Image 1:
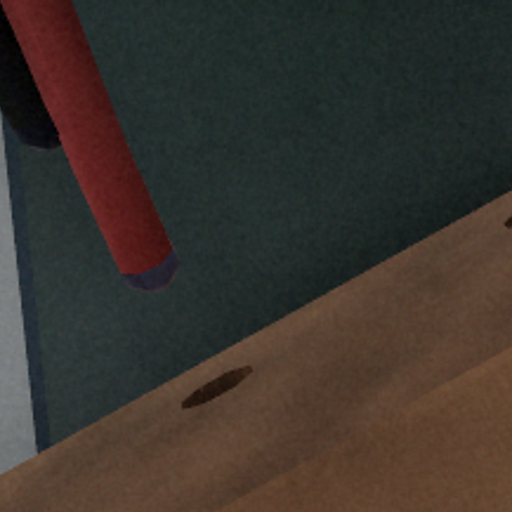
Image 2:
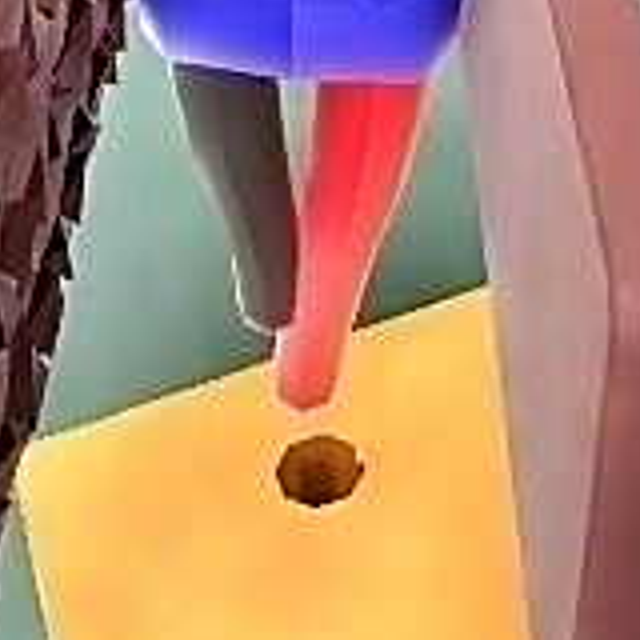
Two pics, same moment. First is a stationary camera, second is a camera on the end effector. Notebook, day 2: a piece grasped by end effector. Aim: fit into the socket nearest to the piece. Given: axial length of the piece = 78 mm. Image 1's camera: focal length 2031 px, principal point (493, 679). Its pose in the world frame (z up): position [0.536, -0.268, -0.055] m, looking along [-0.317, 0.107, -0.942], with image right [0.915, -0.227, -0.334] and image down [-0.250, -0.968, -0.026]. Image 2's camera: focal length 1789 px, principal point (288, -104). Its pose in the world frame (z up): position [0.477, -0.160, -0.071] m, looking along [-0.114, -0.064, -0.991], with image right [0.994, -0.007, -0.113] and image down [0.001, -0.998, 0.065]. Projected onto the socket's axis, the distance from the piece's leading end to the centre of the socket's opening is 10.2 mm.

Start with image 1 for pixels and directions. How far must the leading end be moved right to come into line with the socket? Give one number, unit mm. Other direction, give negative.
-0.2
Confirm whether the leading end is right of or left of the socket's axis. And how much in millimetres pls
Right, 0.2 mm
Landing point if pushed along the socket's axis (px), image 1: (219, 386)
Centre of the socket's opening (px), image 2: (319, 470)
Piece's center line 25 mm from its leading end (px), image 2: (311, 252)
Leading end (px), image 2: (305, 393)
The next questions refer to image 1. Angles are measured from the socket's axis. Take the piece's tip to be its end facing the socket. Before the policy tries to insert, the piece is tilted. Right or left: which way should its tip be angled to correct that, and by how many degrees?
Right, 3 degrees
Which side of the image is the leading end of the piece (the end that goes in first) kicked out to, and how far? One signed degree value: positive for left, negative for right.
3°
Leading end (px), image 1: (160, 285)
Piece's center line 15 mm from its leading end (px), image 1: (83, 136)
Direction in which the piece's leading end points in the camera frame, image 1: [0.31, 0.68, 0.66]
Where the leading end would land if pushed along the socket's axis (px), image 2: (322, 472)
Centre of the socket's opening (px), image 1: (216, 387)
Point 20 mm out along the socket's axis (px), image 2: (282, 310)
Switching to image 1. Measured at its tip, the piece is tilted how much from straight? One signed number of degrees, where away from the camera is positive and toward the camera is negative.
+19°
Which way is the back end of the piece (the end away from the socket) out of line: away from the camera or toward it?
Toward it
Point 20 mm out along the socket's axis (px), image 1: (98, 184)
